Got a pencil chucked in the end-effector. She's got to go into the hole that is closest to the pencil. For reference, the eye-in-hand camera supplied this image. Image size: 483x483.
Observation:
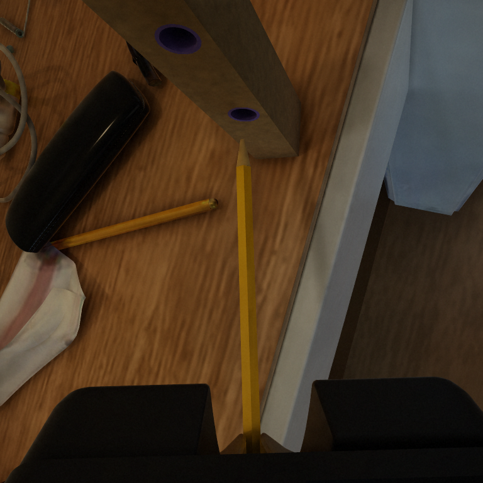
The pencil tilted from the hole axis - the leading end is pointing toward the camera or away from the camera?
away

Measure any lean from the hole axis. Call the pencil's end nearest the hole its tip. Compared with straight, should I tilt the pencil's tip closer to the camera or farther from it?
Closer to the camera.

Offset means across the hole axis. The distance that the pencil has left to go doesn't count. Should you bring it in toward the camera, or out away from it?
In toward the camera

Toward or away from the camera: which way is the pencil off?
Away from the camera

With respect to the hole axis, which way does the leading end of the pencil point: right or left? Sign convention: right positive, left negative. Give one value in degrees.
-4.8
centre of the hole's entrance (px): (243, 114)
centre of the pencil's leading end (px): (242, 139)
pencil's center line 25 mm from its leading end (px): (244, 189)
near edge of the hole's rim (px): (244, 108)
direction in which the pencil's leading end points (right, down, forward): [-0.03, -0.97, 0.24]
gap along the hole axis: 12 mm
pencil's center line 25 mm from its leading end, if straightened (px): (239, 192)
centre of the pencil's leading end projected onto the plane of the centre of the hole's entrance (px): (243, 116)
